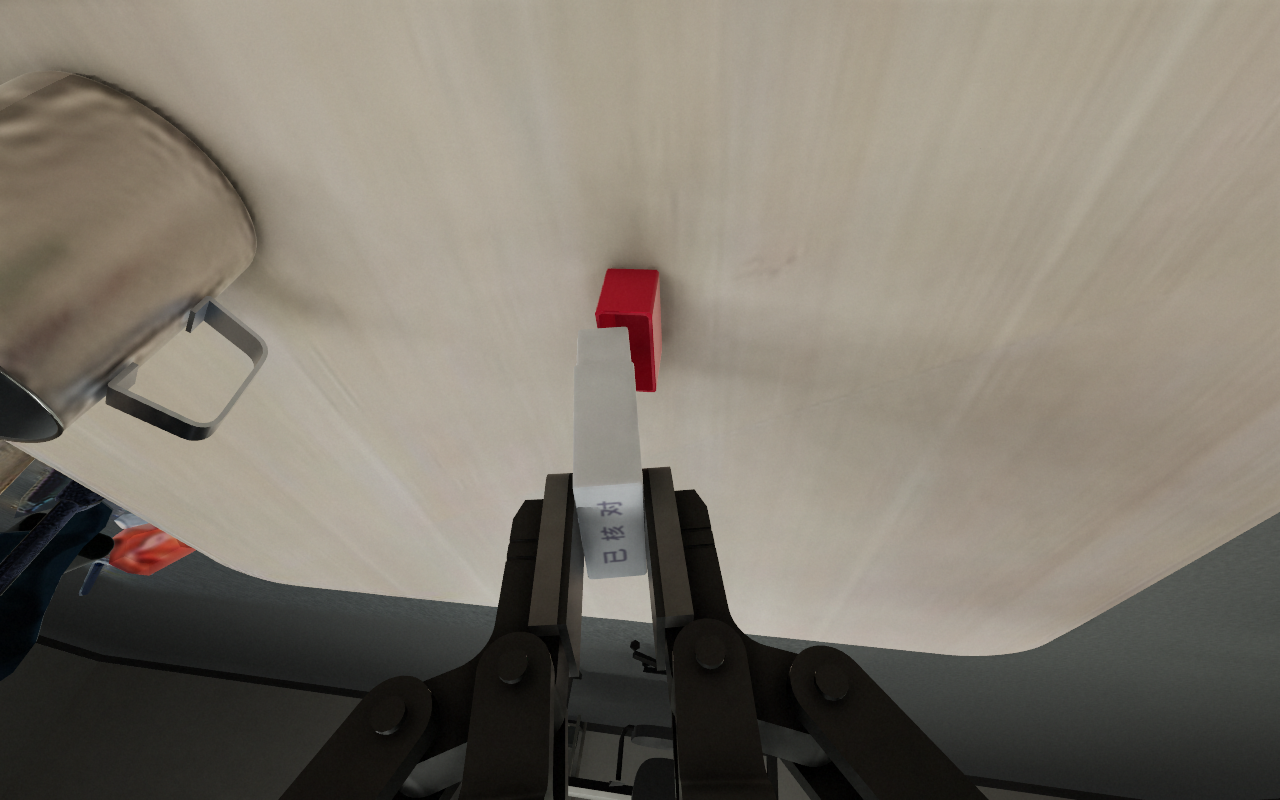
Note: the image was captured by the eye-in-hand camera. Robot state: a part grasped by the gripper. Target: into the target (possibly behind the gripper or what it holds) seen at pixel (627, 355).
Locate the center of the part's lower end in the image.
(607, 375)

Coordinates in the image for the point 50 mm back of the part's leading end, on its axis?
(611, 495)

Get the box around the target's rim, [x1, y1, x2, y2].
[597, 313, 653, 391]

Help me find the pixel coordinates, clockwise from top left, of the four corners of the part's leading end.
(577, 329), (627, 326), (632, 414), (588, 418)

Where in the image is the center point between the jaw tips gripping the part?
(612, 518)

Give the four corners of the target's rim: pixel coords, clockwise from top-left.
(597, 313), (648, 315), (653, 391), (609, 388)

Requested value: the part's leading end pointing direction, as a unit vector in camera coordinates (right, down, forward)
[-0.07, -0.62, 0.78]

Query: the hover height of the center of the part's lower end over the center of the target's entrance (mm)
9.6 mm

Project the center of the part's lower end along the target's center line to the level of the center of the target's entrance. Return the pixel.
(611, 353)

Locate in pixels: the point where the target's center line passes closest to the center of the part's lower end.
(623, 376)

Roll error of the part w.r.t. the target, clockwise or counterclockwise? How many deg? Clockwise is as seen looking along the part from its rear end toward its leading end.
Clockwise, 1.1°

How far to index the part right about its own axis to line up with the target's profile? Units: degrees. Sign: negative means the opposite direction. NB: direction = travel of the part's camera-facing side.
-1.1

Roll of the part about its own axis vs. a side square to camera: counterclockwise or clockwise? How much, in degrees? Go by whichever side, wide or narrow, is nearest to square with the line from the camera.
Counterclockwise, 2.6°

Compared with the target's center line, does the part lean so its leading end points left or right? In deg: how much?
Left, 8.8°

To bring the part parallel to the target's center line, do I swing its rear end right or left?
Left

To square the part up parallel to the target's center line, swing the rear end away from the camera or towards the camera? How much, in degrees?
Away, 14.3°
